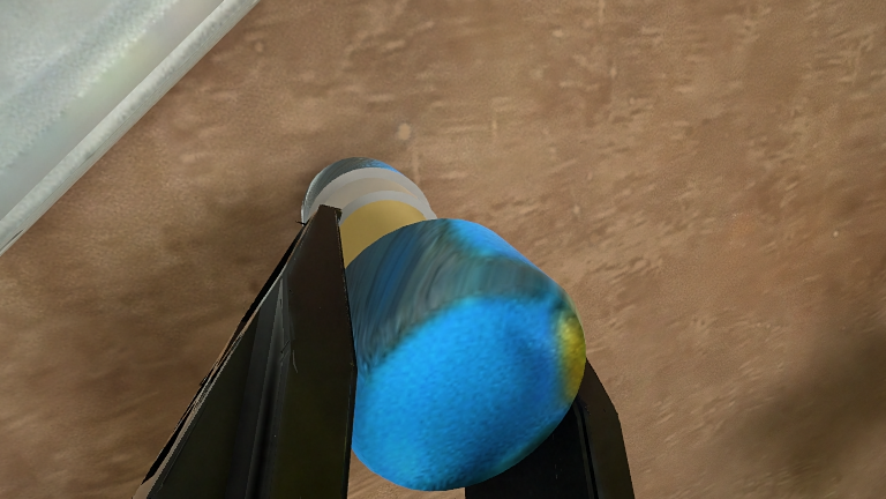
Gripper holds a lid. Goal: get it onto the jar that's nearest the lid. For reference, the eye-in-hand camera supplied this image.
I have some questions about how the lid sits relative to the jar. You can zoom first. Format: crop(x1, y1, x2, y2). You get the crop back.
crop(180, 89, 590, 499)
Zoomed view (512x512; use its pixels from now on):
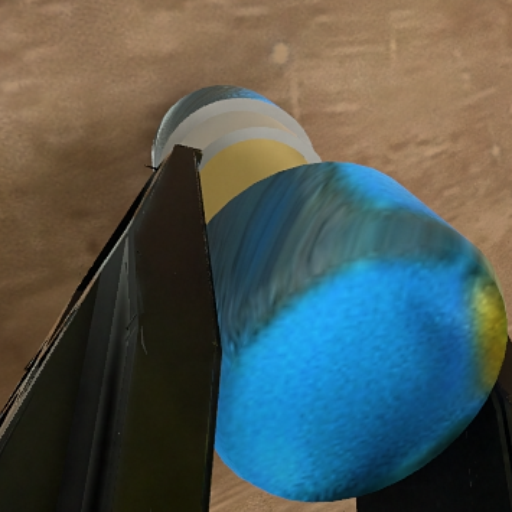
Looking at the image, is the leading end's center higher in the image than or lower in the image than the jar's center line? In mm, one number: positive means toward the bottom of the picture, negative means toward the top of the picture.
0
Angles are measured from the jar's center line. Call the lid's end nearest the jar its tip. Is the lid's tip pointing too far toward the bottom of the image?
No
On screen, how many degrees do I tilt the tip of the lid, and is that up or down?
7°, down
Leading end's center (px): (310, 285)
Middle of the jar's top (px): (257, 203)
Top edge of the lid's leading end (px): (315, 159)
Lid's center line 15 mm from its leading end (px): (360, 360)
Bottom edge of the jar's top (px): (260, 275)
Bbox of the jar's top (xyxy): [177, 126, 331, 275]
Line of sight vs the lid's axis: 38°
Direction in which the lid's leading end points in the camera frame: [-0.37, -0.40, 0.84]
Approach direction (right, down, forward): [-0.31, -0.29, 0.91]
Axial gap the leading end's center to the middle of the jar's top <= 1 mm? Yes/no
No
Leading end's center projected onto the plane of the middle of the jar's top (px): (254, 203)
